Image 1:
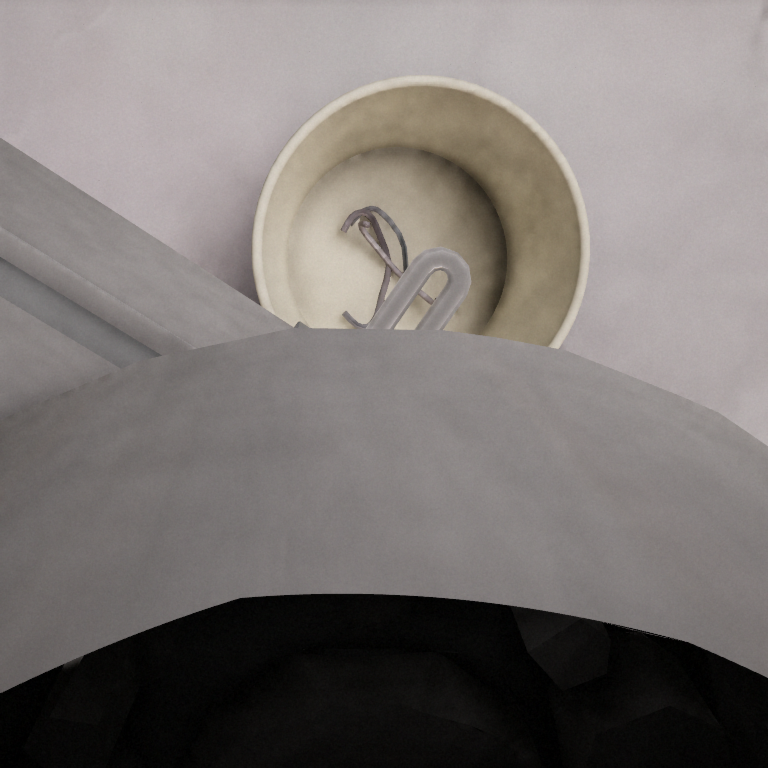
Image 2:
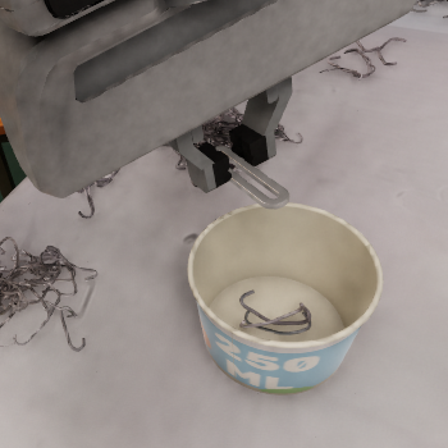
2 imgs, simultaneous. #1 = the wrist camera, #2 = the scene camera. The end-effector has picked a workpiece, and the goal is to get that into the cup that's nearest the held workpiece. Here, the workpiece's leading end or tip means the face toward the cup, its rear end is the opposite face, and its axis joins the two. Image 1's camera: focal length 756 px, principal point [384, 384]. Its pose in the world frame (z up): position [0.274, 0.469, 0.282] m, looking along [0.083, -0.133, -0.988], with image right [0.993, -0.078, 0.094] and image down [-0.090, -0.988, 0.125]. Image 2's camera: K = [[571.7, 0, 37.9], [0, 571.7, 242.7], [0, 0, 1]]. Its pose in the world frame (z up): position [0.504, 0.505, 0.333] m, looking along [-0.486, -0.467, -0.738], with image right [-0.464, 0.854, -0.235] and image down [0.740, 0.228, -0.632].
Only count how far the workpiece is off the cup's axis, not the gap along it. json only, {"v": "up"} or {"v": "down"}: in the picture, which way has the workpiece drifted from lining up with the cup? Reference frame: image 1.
{"v": "down"}
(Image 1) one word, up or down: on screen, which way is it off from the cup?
down
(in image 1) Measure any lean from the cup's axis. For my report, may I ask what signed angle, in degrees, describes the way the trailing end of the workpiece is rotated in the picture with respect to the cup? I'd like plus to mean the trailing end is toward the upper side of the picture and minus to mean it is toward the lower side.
-8°
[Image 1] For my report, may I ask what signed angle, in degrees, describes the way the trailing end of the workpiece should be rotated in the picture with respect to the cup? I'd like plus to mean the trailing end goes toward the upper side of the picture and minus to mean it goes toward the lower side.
+8°
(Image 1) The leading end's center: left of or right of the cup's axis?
left
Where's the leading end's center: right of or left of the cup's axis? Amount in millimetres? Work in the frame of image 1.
left, 16.4 mm
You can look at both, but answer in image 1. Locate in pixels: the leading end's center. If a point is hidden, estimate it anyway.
[379, 362]
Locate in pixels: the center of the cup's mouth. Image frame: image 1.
[424, 253]
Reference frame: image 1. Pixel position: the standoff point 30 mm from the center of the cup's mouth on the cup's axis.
[443, 247]
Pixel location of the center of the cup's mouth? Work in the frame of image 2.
[280, 266]
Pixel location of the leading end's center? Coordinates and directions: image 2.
[244, 178]
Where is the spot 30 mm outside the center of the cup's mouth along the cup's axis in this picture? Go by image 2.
[285, 230]
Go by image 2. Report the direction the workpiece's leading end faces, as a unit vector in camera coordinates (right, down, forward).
[0.33, 0.69, 0.65]
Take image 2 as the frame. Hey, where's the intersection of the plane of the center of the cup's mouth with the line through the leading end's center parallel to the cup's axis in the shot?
[242, 231]
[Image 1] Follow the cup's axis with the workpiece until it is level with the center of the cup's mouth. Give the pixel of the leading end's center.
[366, 348]
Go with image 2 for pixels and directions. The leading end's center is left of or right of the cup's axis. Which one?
left
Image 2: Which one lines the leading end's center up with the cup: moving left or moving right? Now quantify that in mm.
right, 21.0 mm
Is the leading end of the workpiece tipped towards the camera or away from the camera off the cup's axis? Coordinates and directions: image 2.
towards
